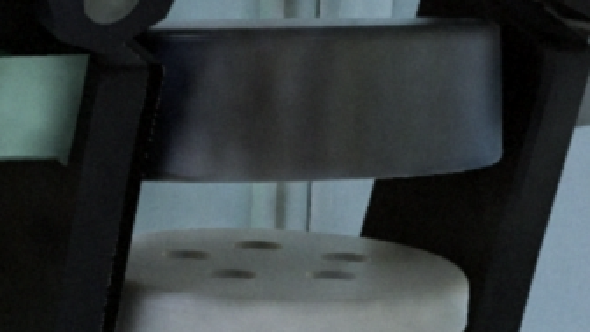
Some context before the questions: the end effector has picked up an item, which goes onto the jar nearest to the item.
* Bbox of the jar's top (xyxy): [72, 224, 468, 302]
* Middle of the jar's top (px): (270, 260)
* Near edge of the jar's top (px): (268, 301)
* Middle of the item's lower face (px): (280, 165)
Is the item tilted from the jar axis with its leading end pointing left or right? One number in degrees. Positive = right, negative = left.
4
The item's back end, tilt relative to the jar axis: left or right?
Left
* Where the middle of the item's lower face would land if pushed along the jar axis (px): (276, 260)
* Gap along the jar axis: 9.5 mm
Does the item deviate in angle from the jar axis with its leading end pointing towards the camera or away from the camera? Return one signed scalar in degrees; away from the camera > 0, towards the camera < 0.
-5
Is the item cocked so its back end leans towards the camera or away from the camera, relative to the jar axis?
Away
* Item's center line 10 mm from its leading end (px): (278, 63)
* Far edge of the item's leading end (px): (281, 150)
